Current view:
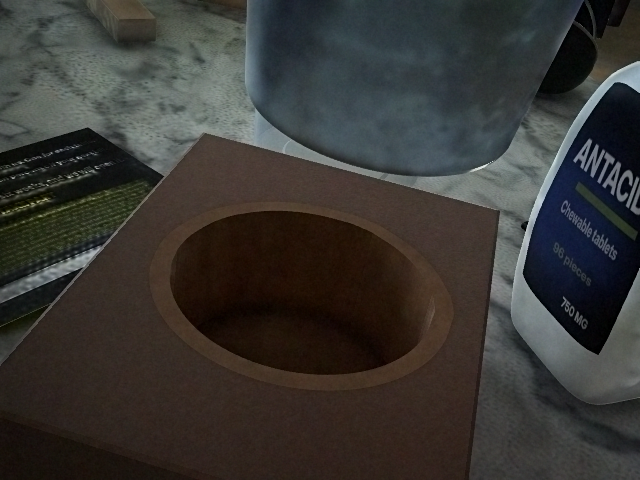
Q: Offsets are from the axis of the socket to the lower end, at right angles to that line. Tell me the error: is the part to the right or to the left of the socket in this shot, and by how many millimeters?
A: To the right, 10 millimeters
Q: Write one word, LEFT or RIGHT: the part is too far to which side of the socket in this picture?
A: RIGHT
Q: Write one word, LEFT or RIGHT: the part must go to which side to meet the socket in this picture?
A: LEFT
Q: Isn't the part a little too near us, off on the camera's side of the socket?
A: Yes
